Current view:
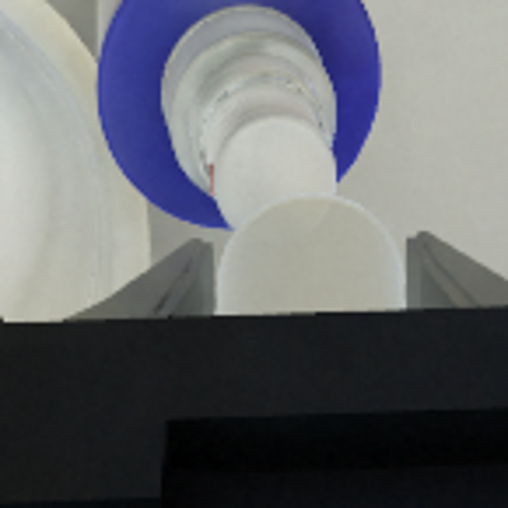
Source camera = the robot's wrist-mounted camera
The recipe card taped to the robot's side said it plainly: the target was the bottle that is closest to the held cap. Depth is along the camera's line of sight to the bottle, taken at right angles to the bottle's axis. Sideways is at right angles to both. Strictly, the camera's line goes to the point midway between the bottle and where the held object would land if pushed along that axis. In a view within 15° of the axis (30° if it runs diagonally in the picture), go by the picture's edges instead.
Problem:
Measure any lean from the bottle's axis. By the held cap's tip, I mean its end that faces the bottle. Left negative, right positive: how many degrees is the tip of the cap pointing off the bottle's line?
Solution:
10°
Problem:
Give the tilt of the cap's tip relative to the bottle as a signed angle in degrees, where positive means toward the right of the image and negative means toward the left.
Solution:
+10°
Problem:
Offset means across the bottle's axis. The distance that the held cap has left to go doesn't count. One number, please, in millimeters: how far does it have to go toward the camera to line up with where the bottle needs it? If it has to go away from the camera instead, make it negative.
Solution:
+2.1 mm
